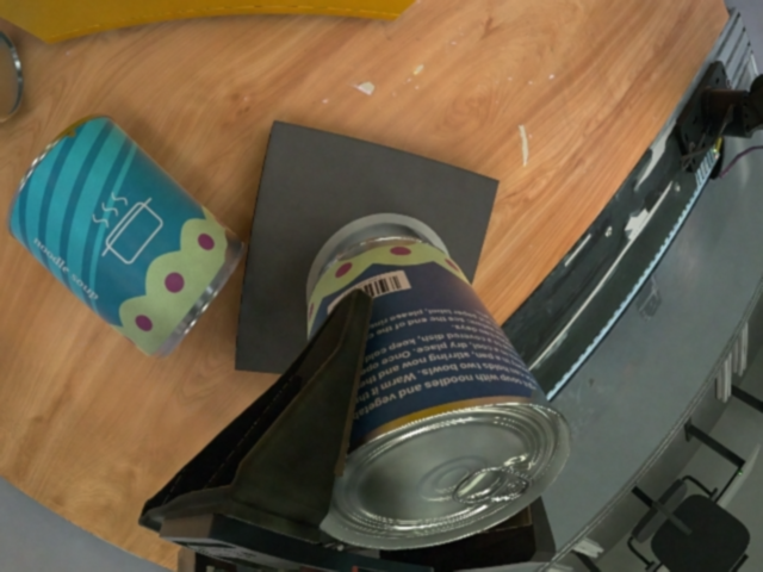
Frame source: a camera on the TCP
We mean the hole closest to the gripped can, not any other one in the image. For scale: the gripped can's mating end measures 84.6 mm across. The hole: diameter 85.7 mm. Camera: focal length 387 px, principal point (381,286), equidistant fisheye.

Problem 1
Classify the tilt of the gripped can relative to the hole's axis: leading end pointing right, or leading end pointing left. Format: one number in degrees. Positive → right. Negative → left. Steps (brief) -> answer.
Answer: Leading end at (389,308)
50 mm back along its center line: (409,371)
If it were straight, that would be at (429,350)
The difference has a component of 17.1 px left
At about 2.22 px/mm, that's 17.1 / 2.22 = 7.7 mm
Its rear end leans asin(7.7 / 50) = 9° that way, so its leading end points right
Answer: 9

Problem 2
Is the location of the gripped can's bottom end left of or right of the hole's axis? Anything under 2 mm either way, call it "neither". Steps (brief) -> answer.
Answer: Leading end at (389,308), hole at (384,291)
Gap along the axis ≈ 36.9 mm
Pushed straight in, it lands at (369,287)
Its miss has a component of 15.2 px left
Scale that way ≈ 1.55 px/mm
Offset = 15.2 / 1.55 = 9.8 mm
Answer: Left

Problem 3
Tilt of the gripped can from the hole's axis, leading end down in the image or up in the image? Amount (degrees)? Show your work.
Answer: Leading end at (389,308)
50 mm back along its center line: (409,371)
If it were straight, that would be at (429,350)
The difference has a component of 19.9 px down in the image
At about 2.06 px/mm, that's 19.9 / 2.06 = 9.7 mm
Its rear end leans asin(9.7 / 50) = 11° that way, so its leading end points up in the image
Answer: 11 degrees up

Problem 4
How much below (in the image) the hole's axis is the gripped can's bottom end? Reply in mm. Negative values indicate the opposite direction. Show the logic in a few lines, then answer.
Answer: Leading end at (389,308), hole at (384,291)
Gap along the axis ≈ 36.9 mm
Pushed straight in, it lands at (369,287)
Its miss has a component of 5.7 px up in the image
Scale that way ≈ 1.53 px/mm
Offset = 5.7 / 1.53 = 3.7 mm
Answer: -3.7

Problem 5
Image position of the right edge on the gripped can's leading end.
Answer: (463,305)

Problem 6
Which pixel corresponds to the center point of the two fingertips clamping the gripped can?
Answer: (423,371)

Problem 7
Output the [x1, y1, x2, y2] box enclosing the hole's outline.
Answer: [316, 223, 445, 352]

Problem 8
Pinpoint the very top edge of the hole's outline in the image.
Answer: (384,222)

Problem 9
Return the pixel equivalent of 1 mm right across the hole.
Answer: 1.5

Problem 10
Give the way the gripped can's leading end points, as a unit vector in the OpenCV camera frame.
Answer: [-0.16, -0.49, 0.86]

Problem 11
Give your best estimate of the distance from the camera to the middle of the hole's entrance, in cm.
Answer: 24.1 cm

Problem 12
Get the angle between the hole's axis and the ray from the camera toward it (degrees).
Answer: 27
